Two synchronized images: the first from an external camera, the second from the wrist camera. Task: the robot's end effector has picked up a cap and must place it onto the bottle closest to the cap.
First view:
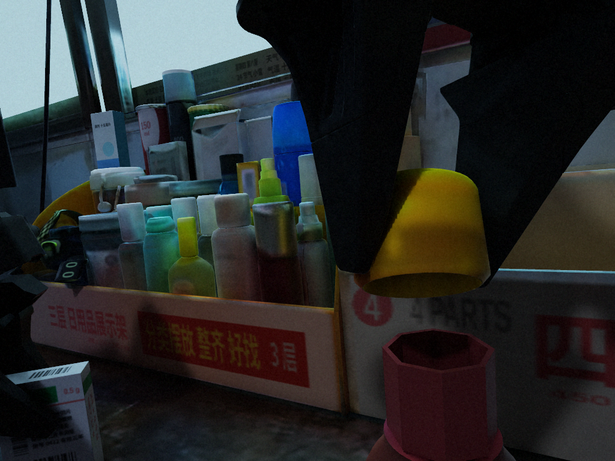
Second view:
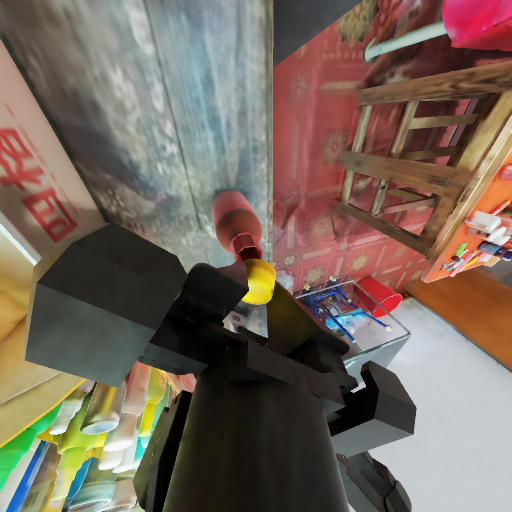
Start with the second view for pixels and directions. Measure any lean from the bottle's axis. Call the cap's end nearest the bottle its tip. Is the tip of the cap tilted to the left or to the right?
The tip is tilted to the right.
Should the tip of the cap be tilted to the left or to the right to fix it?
The tip should be tilted to the left.
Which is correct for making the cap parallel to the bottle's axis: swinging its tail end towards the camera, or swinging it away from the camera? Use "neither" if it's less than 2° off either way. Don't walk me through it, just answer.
Towards
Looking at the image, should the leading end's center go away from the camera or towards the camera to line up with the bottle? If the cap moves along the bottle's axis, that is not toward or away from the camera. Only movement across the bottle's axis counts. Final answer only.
Towards
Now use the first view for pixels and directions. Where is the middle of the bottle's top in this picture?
(436, 348)
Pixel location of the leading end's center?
(420, 286)
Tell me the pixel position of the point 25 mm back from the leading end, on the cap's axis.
(412, 199)
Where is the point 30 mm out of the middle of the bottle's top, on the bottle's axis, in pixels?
(431, 237)
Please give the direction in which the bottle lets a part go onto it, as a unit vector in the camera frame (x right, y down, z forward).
[0.08, 0.99, 0.11]
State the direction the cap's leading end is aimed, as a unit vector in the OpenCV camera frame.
[-0.01, 0.94, -0.35]
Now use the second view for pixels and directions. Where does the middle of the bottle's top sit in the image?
(249, 257)
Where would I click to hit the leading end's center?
(257, 270)
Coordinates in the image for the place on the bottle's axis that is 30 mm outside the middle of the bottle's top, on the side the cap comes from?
(257, 277)
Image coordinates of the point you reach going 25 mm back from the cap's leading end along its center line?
(251, 292)
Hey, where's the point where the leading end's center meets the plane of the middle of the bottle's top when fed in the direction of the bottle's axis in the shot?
(253, 259)
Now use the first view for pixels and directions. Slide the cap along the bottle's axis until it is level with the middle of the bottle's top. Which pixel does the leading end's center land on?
(423, 352)
